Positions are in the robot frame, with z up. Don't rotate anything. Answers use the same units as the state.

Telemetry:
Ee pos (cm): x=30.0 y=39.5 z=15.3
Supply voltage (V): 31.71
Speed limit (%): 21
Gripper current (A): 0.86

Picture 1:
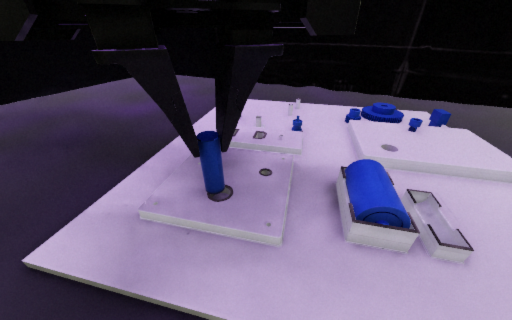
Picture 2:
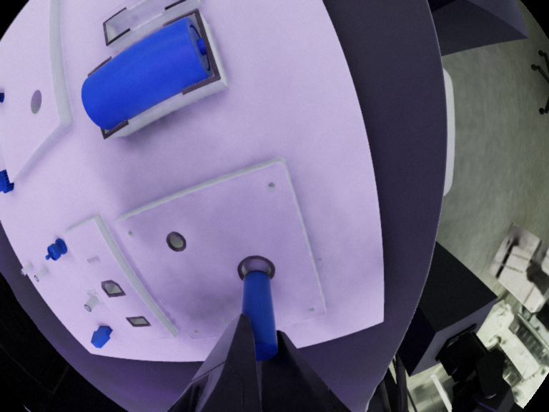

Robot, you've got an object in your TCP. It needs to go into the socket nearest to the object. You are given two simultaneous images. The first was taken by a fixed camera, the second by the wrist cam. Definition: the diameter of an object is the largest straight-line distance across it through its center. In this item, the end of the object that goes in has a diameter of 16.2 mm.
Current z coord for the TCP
15.3

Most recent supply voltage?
31.71 V

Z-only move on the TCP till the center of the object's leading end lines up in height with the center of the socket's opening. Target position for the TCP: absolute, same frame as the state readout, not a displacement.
x=30.0 y=39.5 z=15.0
